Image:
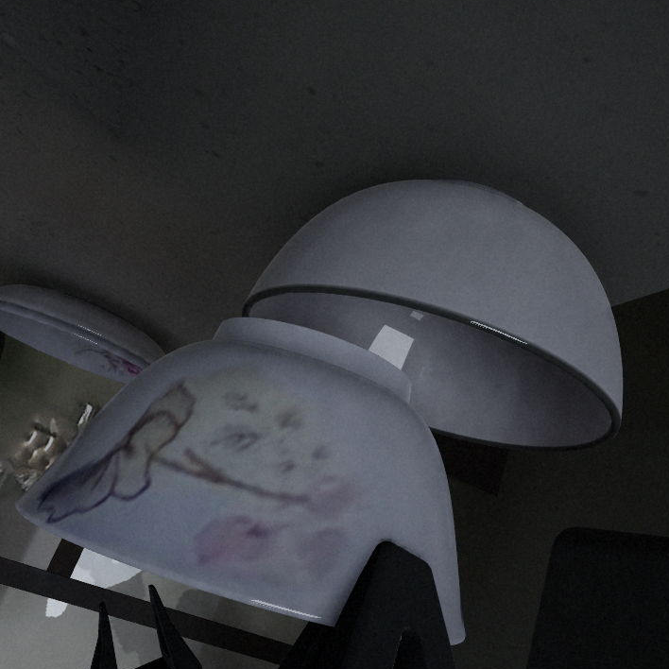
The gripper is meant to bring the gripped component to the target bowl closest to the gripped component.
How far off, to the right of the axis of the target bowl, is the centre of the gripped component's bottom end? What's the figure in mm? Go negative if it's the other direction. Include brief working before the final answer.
Leading end at [316, 358], target bowl at [418, 385]
Gap along the axis ≈ 3.0 mm
Pushed straight in, it lands at [319, 348]
Its miss has a component of 104.9 px to the left
Scale that way ≈ 3.42 px/mm
Offset = 104.9 / 3.42 = 30.7 mm
So: -30.7
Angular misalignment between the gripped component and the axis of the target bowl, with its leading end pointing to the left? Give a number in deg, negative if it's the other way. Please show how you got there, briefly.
Leading end at [316, 358]
50 mm back along its center line: [258, 532]
If it were straight, that would be at [250, 529]
The difference has a component of 7.8 px to the right
At about 3.78 px/mm, that's 7.8 / 3.78 = 2.1 mm
Its tail end leans asin(2.1 / 50) = 2° that way, so its leading end points to the left
So: 2
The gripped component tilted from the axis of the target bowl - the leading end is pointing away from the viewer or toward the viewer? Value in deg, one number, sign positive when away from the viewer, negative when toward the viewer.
-2
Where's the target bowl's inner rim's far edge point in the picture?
[394, 419]
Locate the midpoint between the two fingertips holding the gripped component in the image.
[395, 551]
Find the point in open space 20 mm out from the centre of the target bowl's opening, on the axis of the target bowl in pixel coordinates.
[397, 450]
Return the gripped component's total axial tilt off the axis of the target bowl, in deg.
3 deg
